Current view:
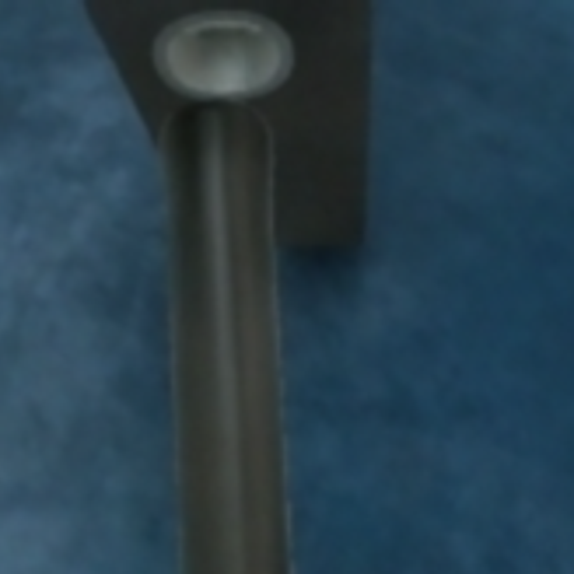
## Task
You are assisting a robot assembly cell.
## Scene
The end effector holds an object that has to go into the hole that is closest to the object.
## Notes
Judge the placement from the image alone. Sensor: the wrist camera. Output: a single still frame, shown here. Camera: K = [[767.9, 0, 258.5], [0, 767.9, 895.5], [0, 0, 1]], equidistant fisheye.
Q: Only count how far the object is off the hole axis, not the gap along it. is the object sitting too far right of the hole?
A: no

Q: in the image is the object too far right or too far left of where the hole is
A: too far left

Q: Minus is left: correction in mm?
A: 1.9 mm

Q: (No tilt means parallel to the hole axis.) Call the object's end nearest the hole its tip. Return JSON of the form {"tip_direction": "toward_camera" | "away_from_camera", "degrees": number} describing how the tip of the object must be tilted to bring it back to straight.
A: {"tip_direction": "toward_camera", "degrees": 3}

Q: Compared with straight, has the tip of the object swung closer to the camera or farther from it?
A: farther

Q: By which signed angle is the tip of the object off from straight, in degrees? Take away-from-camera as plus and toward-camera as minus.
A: +3°
